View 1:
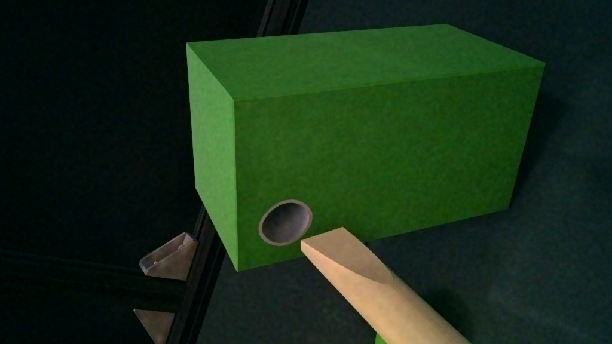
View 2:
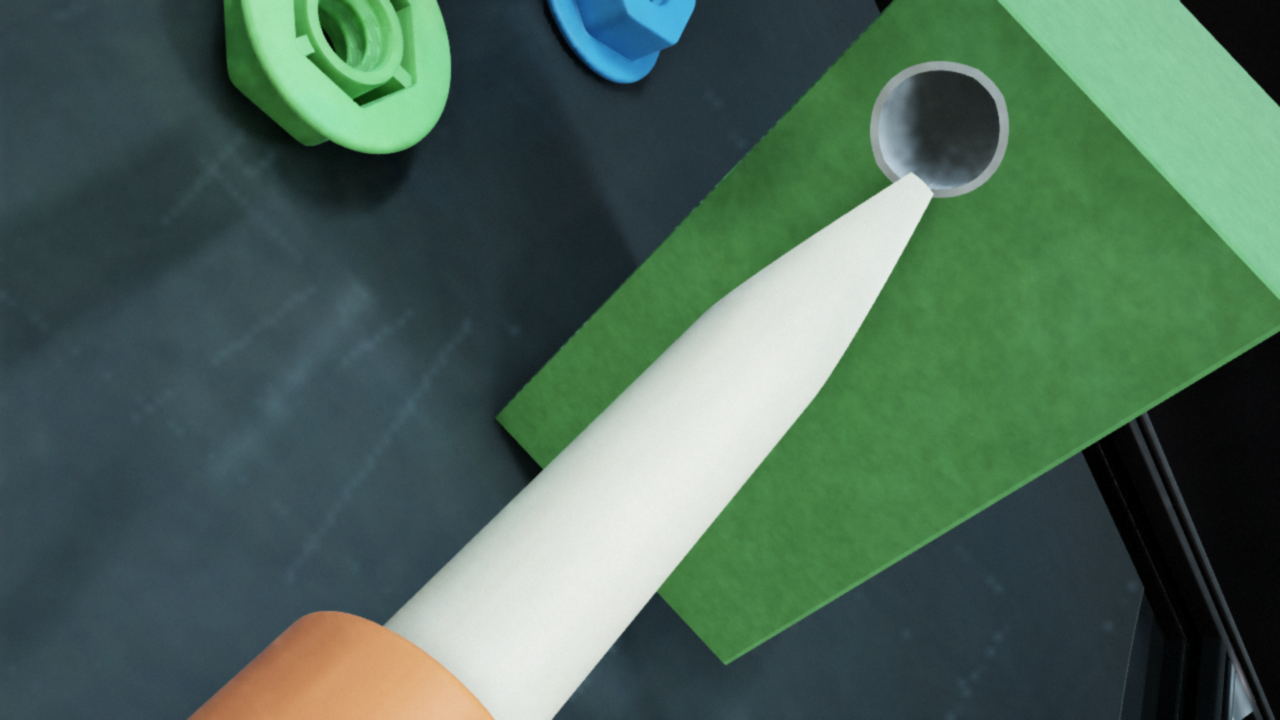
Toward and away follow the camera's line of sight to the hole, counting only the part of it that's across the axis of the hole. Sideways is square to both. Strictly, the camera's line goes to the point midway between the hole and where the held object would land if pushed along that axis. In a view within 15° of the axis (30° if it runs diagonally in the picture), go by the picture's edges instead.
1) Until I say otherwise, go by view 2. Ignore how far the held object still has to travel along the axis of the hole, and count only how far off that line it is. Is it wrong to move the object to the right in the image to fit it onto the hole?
No
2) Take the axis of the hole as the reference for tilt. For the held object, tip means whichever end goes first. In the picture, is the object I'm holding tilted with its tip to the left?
No
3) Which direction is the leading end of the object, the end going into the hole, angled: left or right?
right
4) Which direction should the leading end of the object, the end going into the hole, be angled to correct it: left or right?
left
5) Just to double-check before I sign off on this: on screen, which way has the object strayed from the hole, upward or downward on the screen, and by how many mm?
Downward, 5 mm
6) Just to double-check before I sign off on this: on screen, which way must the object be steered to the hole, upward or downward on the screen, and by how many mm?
Upward, 5 mm
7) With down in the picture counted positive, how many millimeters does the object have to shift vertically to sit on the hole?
-5 mm
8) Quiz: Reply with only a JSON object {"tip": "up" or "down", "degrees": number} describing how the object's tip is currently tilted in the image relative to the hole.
{"tip": "up", "degrees": 5}
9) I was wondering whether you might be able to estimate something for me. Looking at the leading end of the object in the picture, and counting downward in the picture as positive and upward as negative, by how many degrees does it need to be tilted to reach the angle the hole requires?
+5°
